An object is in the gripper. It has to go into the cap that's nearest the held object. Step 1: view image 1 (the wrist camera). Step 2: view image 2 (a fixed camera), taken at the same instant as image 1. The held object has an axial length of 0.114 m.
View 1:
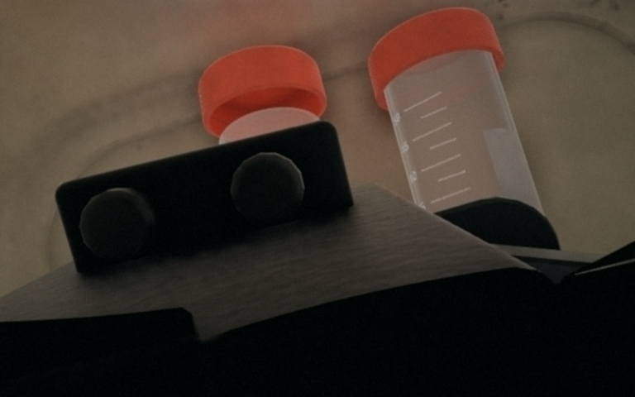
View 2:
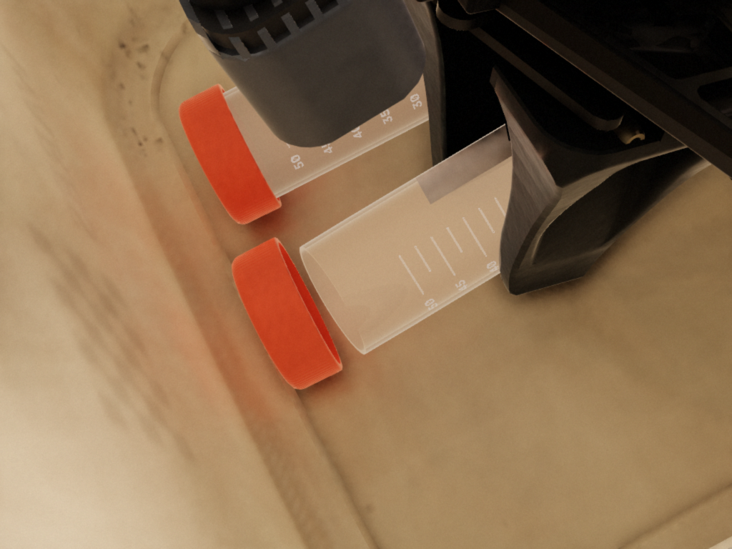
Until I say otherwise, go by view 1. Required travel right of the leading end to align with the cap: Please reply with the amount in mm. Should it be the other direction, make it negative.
-0.4
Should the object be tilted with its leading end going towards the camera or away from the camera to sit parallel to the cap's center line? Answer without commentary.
towards
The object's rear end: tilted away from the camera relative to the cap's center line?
no
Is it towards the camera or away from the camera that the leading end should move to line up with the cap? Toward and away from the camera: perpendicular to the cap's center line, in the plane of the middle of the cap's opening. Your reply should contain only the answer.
towards
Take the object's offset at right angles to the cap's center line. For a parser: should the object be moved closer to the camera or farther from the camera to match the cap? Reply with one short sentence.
It should be moved closer to the camera.
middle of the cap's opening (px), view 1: (266, 116)
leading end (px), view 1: (271, 137)
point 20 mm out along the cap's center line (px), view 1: (279, 182)
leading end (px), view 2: (333, 300)
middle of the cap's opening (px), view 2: (309, 302)
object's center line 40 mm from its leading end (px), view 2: (478, 212)
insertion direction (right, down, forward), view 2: [-0.89, 0.45, 0.01]
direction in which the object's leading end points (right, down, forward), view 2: [-0.85, 0.51, 0.11]
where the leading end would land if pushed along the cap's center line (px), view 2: (314, 309)
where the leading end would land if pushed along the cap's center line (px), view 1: (268, 121)
